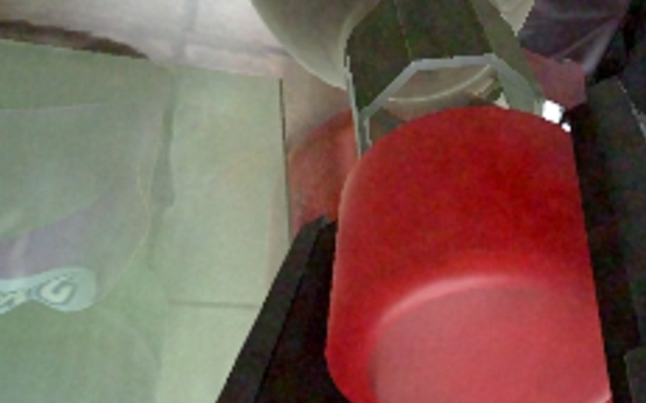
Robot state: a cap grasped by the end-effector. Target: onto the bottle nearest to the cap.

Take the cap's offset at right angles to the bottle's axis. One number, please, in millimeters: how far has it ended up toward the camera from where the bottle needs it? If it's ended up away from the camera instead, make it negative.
-1.5 mm
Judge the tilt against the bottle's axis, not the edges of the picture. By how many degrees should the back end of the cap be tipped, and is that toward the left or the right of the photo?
8.5°, toward the right.
